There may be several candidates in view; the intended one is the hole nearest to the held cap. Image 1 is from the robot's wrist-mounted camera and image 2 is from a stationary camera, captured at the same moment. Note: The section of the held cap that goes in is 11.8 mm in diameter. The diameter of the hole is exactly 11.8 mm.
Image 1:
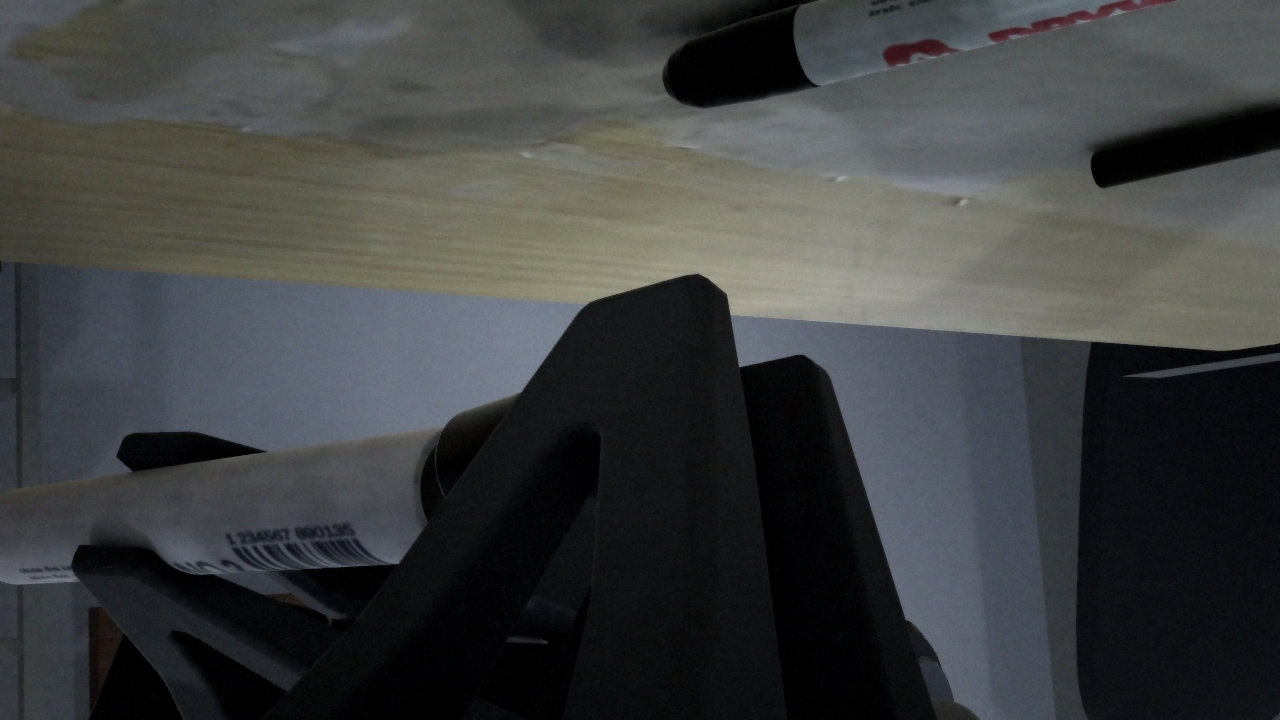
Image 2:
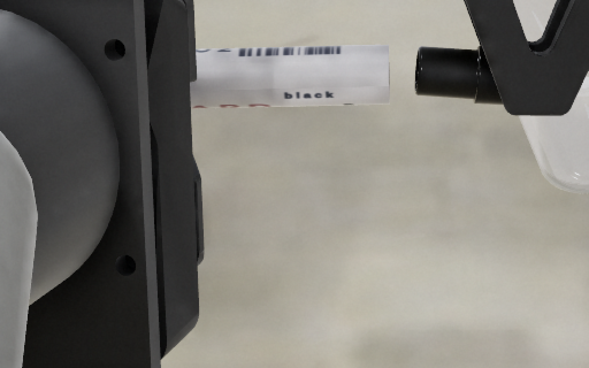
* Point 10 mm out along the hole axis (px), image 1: [534, 484]
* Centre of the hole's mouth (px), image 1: [467, 491]
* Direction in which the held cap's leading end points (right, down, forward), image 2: [-1.00, -0.07, 0.00]
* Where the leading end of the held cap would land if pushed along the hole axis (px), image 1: [435, 474]
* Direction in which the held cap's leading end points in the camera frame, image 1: [-0.73, 0.23, 0.64]
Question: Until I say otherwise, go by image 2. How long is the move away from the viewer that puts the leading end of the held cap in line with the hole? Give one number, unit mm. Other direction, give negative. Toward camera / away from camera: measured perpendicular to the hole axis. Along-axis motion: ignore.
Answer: -4.4
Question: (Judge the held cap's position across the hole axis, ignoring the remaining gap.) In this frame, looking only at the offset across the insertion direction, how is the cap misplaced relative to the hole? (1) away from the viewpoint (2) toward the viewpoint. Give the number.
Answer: 1
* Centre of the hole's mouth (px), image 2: [389, 74]
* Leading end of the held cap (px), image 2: [416, 70]
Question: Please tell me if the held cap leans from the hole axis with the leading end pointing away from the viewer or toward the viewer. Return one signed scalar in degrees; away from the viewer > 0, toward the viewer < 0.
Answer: -3
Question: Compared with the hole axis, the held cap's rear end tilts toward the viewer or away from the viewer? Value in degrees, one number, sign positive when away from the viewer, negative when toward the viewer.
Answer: 3
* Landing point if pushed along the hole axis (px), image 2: [389, 71]
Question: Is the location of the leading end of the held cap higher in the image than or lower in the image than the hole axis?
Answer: Higher
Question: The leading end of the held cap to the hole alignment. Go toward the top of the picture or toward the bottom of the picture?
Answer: Down
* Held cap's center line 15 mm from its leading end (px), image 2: [479, 75]
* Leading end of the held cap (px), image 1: [478, 469]
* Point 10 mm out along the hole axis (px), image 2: [432, 73]
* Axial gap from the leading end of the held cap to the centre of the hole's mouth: 6.5 mm
